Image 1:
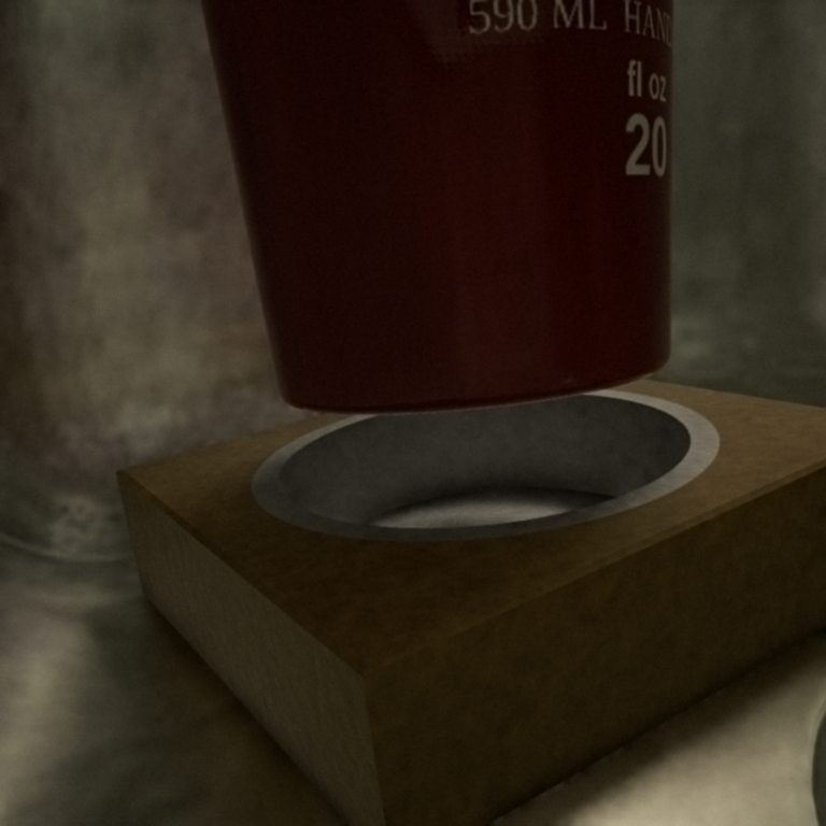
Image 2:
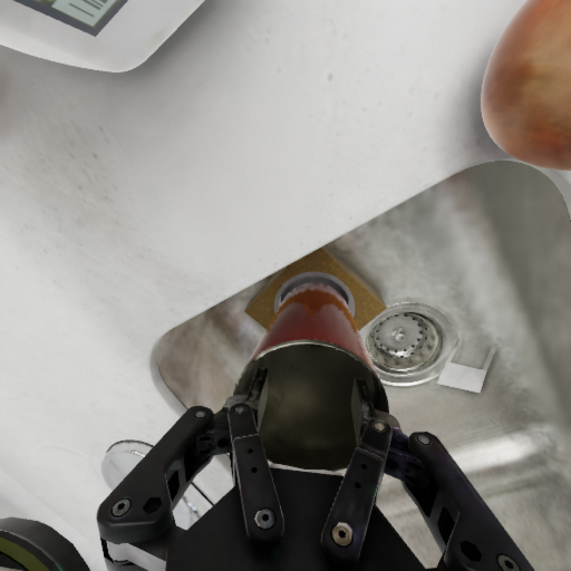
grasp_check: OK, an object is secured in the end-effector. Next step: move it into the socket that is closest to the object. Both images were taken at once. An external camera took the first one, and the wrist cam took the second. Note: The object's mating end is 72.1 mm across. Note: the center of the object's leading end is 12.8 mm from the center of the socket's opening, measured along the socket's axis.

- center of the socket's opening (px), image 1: [479, 446]
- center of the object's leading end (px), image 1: [472, 380]
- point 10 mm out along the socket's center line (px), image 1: [473, 394]
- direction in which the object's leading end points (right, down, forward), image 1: [0.11, 0.98, 0.16]
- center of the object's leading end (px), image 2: [313, 315]
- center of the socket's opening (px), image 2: [313, 309]
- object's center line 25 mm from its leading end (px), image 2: [313, 325]
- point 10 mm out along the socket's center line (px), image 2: [313, 314]
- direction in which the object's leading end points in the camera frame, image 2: [0.11, -0.29, 0.95]
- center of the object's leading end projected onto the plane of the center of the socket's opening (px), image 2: [314, 309]
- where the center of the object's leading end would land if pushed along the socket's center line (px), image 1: [479, 446]
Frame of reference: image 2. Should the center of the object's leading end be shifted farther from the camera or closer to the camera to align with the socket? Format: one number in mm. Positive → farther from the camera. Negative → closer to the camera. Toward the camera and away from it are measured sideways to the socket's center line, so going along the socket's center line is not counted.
0
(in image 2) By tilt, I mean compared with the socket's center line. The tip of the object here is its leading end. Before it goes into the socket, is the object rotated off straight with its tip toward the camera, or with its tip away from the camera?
It's rotated with its tip away from the camera.
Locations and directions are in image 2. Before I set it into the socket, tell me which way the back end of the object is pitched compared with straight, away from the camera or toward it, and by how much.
Toward the camera by 6°
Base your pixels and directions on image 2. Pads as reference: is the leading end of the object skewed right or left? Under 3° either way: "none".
none
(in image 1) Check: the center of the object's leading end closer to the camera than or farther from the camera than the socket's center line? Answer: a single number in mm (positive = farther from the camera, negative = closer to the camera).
0
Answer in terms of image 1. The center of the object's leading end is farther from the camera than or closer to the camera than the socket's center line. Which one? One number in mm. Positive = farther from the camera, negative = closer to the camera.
0
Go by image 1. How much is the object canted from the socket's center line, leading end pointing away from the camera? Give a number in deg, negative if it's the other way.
-6
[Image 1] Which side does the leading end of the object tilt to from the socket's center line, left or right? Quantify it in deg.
1° left
